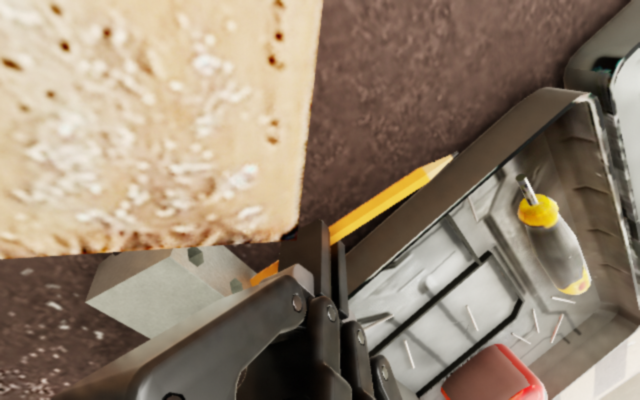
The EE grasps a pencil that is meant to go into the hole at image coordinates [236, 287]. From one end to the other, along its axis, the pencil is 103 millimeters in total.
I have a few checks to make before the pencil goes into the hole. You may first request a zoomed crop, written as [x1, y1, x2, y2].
[200, 230, 300, 330]
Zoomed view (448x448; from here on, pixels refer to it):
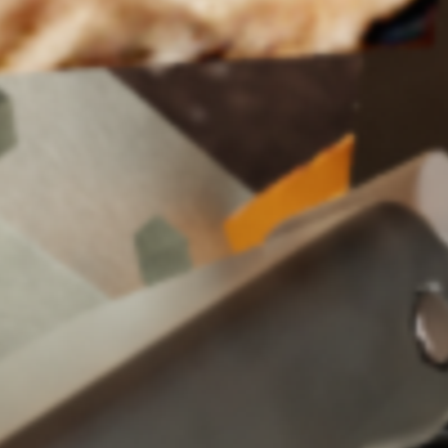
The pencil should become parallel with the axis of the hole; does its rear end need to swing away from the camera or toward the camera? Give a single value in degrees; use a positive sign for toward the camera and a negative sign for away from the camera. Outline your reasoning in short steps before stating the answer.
If it were straight, the pencil would be seen about 56° from end-on
It's seen about 65° from end-on
Its rear end leans 65 - 56 = 9° away from the camera, so its leading end points toward the camera
=> 9
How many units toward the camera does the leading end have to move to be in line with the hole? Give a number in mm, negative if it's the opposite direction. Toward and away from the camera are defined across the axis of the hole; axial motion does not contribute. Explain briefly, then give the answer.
Leading end at (248, 244), hole at (165, 259)
Gap along the axis ≈ 2.1 mm
Pushed straight in, it lands at (232, 252)
Its miss has a component of 64.8 px away from the camera
Scale that way ≈ 6.22 px/mm
Offset = 64.8 / 6.22 = 10.4 mm
=> 10.4
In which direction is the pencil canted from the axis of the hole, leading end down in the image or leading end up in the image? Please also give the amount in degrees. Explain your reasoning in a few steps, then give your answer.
Leading end at (248, 244)
10 mm back along its center line: (327, 193)
If it were straight, that would be at (327, 208)
The difference has a component of 14.2 px up in the image
At about 10.21 px/mm, that's 14.2 / 10.21 = 1.4 mm
Its rear end leans asin(1.4 / 10) = 8° that way, so its leading end points down in the image
=> Down, 8 deg
